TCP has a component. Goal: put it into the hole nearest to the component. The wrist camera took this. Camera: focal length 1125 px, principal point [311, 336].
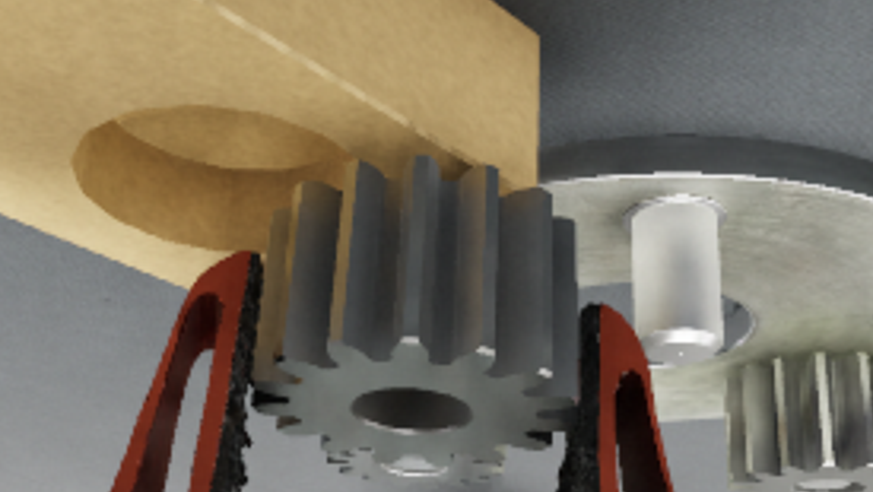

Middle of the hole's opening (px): [223, 188]
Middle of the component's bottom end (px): [422, 241]
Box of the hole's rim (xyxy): [71, 106, 374, 253]
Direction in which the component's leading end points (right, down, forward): [0.09, -0.90, 0.43]
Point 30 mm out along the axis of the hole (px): [199, 388]
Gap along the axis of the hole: 7.0 mm
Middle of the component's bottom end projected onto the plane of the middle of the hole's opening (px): [424, 196]
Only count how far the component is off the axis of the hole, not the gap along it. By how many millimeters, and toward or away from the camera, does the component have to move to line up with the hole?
2.8 mm away from the camera.
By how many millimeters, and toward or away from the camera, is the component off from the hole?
2.8 mm toward the camera.
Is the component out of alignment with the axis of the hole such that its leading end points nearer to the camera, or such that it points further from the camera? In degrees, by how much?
Further, 4.4°
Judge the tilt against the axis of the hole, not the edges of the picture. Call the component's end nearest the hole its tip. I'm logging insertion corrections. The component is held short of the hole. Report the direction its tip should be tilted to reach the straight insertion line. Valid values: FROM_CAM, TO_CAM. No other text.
TO_CAM
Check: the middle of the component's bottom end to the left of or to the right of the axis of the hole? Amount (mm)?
Right, 28.3 mm
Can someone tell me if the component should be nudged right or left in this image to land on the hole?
It should be nudged left.
